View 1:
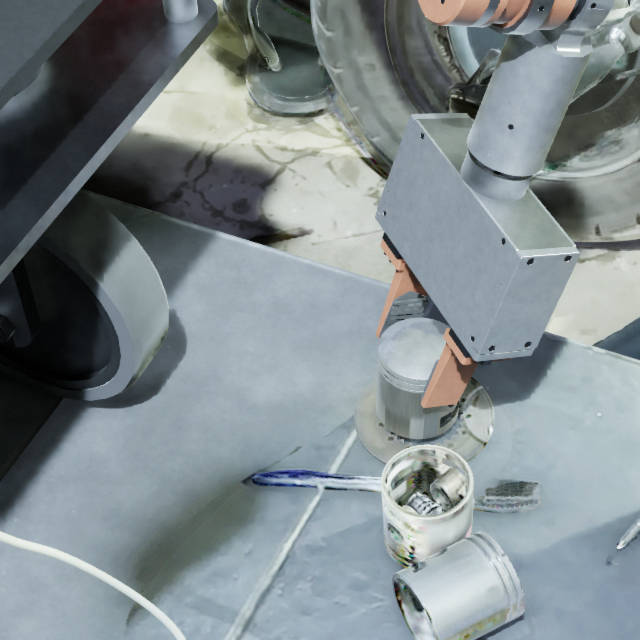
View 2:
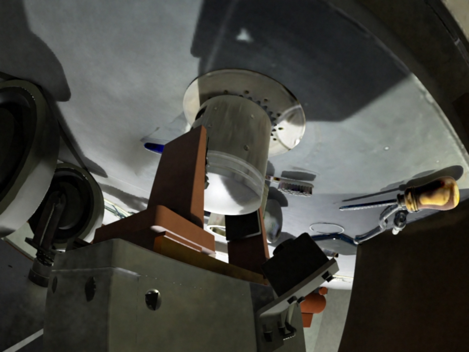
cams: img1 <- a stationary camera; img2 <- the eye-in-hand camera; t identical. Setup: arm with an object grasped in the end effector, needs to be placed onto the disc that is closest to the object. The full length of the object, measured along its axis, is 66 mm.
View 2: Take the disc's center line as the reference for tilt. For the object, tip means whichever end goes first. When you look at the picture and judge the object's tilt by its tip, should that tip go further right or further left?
The tip should go further right.

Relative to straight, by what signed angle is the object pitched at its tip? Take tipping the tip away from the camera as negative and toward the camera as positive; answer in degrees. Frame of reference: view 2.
-3°

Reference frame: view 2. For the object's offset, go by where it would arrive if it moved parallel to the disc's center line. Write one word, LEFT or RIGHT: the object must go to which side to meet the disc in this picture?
RIGHT

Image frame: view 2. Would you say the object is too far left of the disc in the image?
Yes

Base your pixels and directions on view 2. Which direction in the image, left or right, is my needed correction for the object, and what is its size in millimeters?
Right, 5 mm
